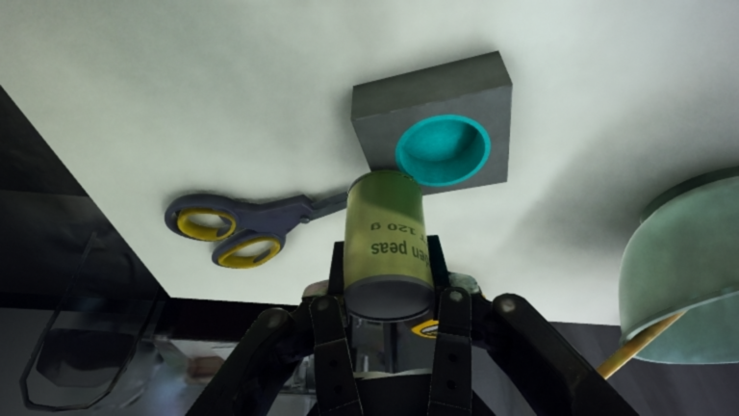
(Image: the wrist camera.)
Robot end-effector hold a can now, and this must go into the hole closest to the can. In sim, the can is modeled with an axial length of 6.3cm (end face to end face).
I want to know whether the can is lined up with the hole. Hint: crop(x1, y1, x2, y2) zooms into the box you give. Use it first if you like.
crop(260, 80, 570, 390)
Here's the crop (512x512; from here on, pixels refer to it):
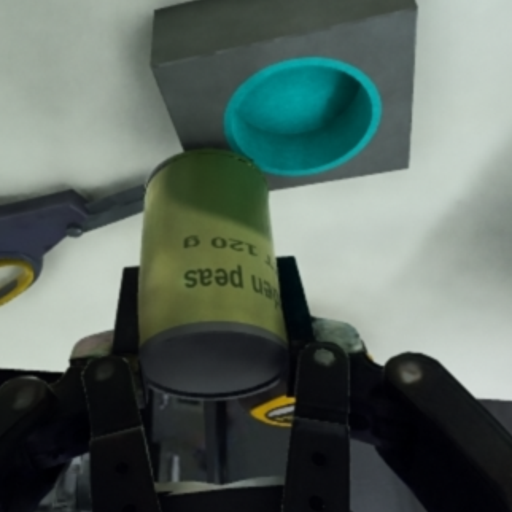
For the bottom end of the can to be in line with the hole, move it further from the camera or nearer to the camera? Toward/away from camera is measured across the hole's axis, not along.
Nearer
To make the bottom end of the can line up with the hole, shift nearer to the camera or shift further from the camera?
Nearer
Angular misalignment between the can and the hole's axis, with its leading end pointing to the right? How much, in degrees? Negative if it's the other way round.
-2
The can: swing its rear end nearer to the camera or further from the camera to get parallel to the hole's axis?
Further
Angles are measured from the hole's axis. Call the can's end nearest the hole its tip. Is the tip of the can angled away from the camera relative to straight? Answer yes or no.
yes
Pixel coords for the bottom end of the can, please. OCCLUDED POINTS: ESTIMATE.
[206, 195]
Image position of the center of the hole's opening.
[300, 123]
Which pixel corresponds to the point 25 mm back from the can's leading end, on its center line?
[209, 255]
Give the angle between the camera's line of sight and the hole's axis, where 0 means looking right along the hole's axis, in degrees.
45
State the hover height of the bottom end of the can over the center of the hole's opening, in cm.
0.75
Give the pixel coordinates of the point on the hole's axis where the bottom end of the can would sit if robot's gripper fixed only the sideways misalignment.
[303, 140]
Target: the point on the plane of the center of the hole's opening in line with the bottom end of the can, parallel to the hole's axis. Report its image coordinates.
[206, 178]
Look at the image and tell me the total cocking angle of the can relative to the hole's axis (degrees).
3
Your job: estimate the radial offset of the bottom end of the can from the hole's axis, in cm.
3.87
